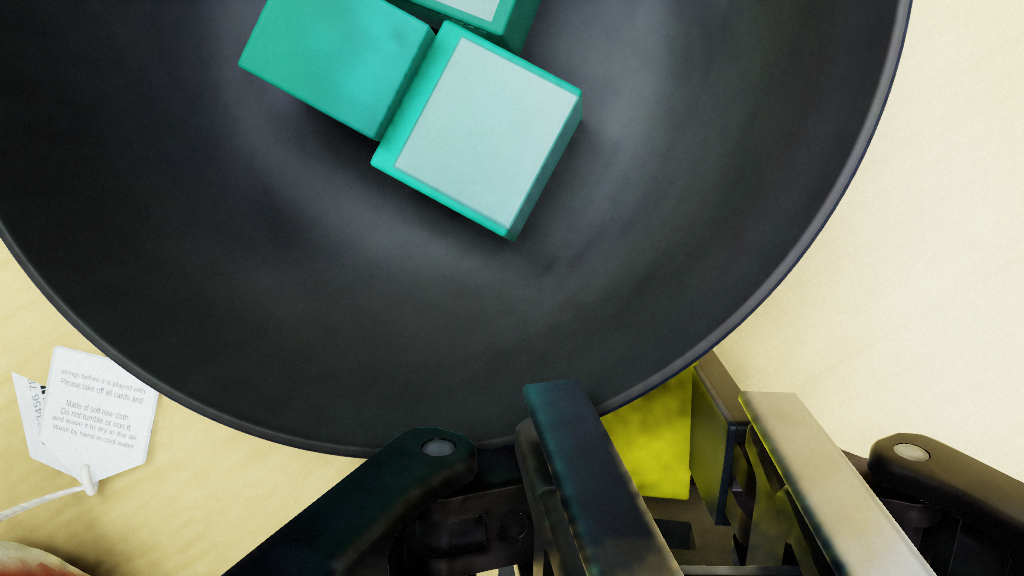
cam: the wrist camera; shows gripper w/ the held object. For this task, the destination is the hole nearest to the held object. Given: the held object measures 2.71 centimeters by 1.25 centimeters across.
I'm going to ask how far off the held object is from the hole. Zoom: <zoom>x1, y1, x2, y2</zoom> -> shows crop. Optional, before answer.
<zoom>490, 306, 760, 576</zoom>
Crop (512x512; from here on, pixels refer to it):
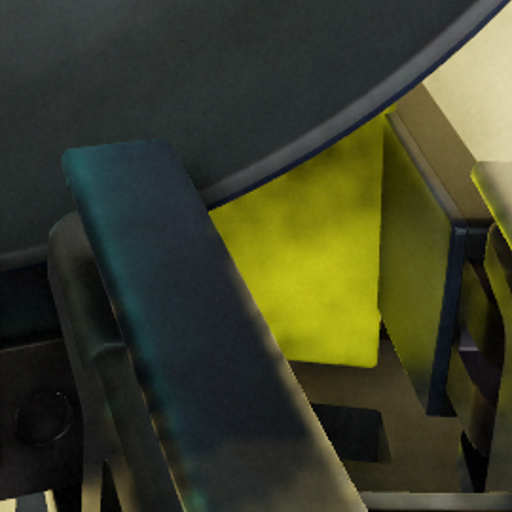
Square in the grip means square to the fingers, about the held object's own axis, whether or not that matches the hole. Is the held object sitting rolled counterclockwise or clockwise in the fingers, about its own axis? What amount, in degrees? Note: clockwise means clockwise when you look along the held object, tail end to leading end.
clockwise, 9.8°
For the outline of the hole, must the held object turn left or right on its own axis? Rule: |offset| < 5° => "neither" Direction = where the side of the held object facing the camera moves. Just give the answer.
neither
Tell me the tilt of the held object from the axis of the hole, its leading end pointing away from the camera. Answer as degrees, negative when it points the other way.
+1.0
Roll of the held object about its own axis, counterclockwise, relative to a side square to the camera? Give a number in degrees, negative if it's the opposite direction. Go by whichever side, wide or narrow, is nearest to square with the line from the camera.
+1.3
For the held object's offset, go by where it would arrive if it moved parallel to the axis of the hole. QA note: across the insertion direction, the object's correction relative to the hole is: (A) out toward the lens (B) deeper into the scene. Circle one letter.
A
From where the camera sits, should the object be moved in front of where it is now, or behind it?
in front
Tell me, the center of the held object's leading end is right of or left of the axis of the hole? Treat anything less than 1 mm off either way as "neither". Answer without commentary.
neither
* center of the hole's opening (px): [250, 421]
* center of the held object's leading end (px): [254, 339]
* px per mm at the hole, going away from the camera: 3.4
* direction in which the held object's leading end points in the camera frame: [-0.05, 0.99, 0.10]
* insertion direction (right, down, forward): [-0.05, 1.00, 0.08]
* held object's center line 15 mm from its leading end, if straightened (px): [262, 213]
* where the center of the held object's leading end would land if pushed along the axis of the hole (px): [250, 401]
